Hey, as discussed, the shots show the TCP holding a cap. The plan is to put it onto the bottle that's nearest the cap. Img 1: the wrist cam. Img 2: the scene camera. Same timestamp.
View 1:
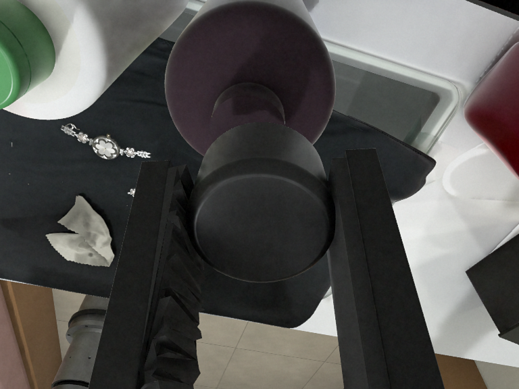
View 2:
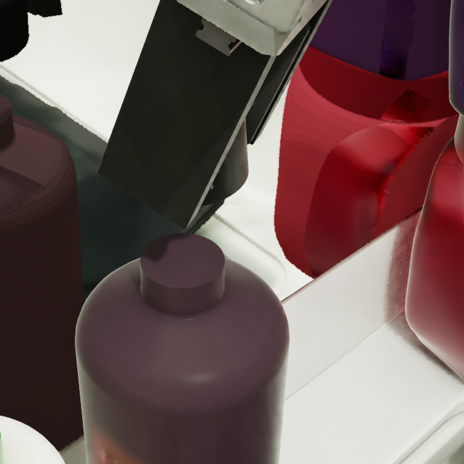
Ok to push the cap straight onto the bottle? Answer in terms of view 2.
No. Swing the cap's rear end 5.6 degrees right and 3.1 degrees towards the camera, pivoting on its leading end. Move the cap 2 mm left and 5 mm towards the camera. Then guide it straight on.
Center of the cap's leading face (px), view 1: [261, 180]
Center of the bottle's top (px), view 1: [247, 131]
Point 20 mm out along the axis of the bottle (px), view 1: [244, 163]
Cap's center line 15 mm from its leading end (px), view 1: [261, 211]
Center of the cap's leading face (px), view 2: [190, 175]
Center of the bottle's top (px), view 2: [182, 259]
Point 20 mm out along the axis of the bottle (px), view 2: [182, 208]
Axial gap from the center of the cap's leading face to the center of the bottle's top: 29 mm
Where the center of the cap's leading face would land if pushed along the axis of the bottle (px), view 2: [190, 249]
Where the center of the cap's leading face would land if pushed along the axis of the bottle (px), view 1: [262, 130]
